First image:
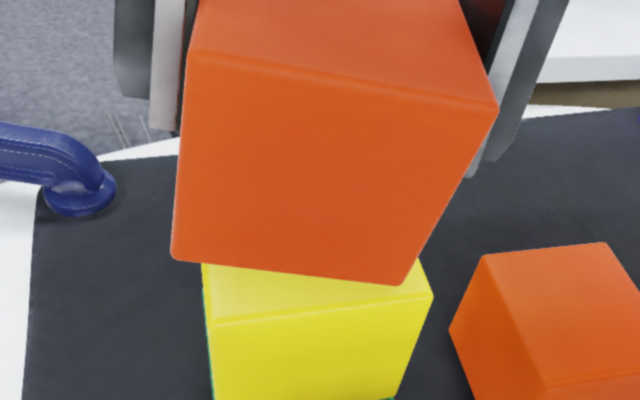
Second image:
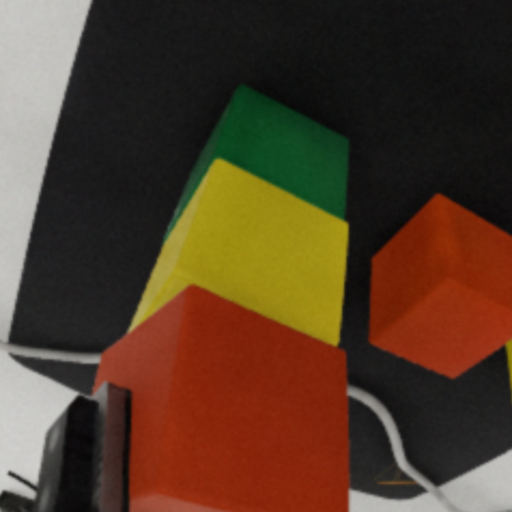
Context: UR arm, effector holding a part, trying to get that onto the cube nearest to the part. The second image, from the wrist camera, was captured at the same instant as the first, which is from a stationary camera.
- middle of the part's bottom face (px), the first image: [290, 192]
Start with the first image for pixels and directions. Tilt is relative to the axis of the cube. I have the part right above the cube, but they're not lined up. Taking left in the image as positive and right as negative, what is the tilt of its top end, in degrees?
-9°
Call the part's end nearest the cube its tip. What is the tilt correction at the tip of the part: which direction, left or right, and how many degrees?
Right, 9°
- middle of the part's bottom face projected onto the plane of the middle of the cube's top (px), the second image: [222, 340]
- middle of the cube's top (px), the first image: [304, 223]
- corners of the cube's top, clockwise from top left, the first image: [191, 161], [375, 146], [437, 296], [207, 328]
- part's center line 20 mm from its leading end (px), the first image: [308, 128]
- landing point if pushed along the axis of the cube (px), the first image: [289, 205]
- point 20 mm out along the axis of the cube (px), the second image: [204, 412]
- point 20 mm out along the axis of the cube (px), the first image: [310, 161]
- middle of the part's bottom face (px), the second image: [219, 353]
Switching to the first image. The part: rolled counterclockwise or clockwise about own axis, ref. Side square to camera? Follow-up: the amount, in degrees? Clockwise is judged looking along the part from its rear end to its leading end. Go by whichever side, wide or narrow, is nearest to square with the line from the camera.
counterclockwise, 11°
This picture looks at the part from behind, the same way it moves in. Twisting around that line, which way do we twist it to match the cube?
Counterclockwise.
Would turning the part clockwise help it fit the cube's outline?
No.
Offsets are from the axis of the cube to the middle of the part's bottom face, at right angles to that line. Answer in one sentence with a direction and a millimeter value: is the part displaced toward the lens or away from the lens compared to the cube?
It is displaced 5.6 mm away from the lens.
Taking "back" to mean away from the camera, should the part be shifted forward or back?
forward
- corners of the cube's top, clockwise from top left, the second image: [173, 271], [341, 346], [256, 412], [118, 353]
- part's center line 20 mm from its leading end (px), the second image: [211, 419]
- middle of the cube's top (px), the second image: [220, 353]
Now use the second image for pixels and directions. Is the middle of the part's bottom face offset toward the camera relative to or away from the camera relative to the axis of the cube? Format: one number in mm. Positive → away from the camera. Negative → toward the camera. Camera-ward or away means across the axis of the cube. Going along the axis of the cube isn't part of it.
-6.8
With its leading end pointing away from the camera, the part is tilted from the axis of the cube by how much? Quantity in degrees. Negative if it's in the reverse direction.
-4
